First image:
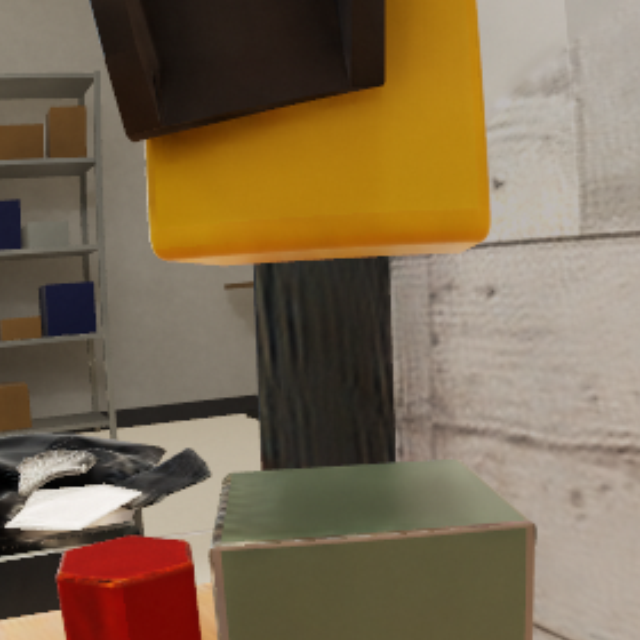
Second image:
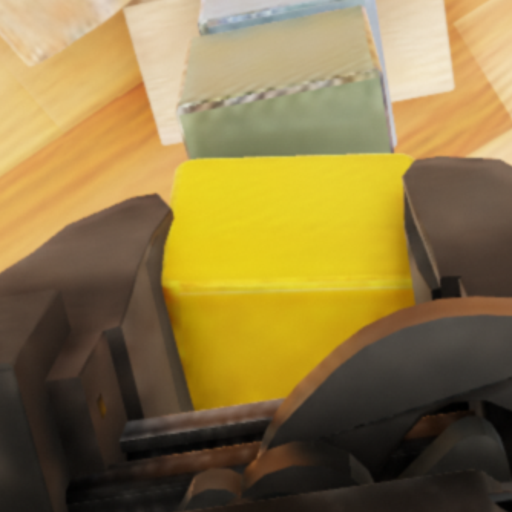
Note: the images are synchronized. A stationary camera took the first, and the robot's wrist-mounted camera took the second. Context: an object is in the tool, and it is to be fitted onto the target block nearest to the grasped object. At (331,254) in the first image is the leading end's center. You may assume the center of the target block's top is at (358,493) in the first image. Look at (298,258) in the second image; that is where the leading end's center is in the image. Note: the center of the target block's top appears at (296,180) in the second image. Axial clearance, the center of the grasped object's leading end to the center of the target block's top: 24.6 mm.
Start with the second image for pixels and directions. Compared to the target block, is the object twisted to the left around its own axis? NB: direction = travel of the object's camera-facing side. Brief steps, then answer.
Across its leading end, its midline runs from (186,261) to (410,254)
Matched to the target block, that would run from (189,277) to (409,238)
So it's rolled about 10° to the right
Final answer: no

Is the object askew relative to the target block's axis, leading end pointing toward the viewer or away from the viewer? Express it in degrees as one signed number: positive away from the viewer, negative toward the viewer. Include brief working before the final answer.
If it were straight, the object would be seen about 31° from end-on
It's seen about 31° from end-on
Its back end leans 31 - 31 = 0°
Final answer: 0

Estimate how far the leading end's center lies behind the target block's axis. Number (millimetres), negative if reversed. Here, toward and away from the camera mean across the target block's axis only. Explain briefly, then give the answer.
The second image: leading end at (298,258), target block at (296,180)
The first image: leading end at (331,254), target block at (358,493)
Let g be the gap along the axis, d the offset away from the second image's camera, and s the offset to the right in the second image
s ≈ -0.4 mm
In the second image it looks 9.7 mm out along the axis: 0.46 g + 0.89 d = 9.7
In the first image it looks 23.8 mm out along the axis: 0.97 g - 0.01 d + 0.24 s = 23.8
Solving: g = 24.6 mm, d = -1.8 mm
Final answer: -1.8

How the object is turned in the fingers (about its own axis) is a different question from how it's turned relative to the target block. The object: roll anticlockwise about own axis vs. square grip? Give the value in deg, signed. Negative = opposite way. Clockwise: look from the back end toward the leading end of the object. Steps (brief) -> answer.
Across its leading end, its midline runs from (186,261) to (410,254)
Square in the fingers, that would run from (189,275) to (409,240)
So it's rolled about 9° clockwise
Final answer: -9

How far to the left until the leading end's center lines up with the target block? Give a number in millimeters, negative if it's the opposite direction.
-0.4

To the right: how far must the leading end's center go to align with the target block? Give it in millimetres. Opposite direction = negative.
0.4

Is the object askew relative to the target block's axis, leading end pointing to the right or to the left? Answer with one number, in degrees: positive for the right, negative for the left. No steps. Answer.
0
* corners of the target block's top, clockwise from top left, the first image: (222,471), (463,456), (541,521), (205,545)
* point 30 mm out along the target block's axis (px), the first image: (345,200)
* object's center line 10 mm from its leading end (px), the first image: (326,156)
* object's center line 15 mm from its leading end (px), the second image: (301,325)
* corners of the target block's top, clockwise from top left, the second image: (172,107), (383,68), (411,247), (220,281)
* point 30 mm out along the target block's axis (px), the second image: (303,292)
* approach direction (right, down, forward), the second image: [-0.03, -0.52, 0.85]
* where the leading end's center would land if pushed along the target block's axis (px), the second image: (293,170)
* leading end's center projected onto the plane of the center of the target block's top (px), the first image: (341,495)
